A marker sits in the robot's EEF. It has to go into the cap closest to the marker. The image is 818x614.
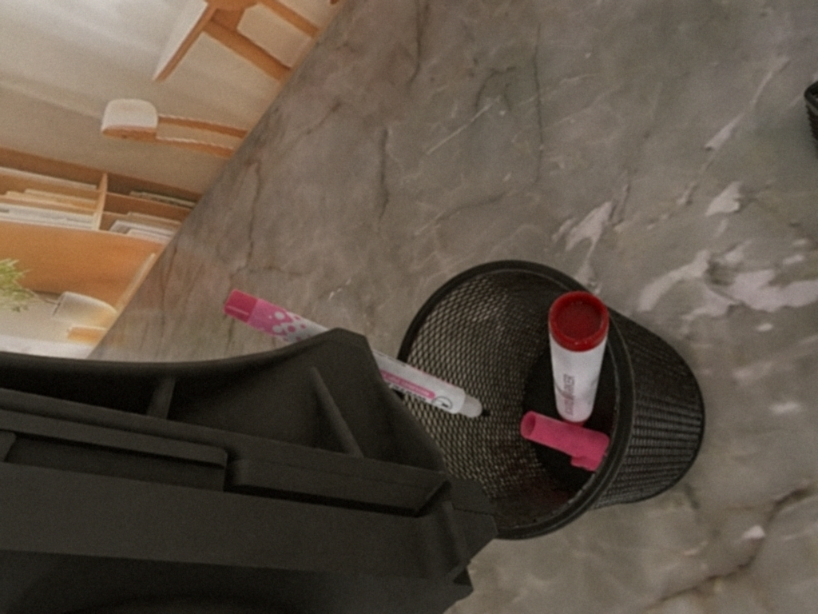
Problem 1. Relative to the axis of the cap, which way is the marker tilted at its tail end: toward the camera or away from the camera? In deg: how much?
toward, 1°

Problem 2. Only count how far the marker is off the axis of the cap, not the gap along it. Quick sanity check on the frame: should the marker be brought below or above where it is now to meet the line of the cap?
Above

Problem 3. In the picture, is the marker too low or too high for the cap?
It's too low in the picture.
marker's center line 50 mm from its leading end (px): [378, 366]
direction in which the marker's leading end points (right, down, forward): [0.86, 0.42, 0.28]
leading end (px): [490, 415]
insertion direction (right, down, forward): [0.90, 0.36, 0.27]
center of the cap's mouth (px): [528, 424]

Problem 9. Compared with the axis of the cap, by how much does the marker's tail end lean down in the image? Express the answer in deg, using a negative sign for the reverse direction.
-4

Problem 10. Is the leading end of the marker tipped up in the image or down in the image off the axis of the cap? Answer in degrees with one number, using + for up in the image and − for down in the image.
-4
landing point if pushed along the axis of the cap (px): [527, 428]
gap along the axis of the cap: 17.4 mm
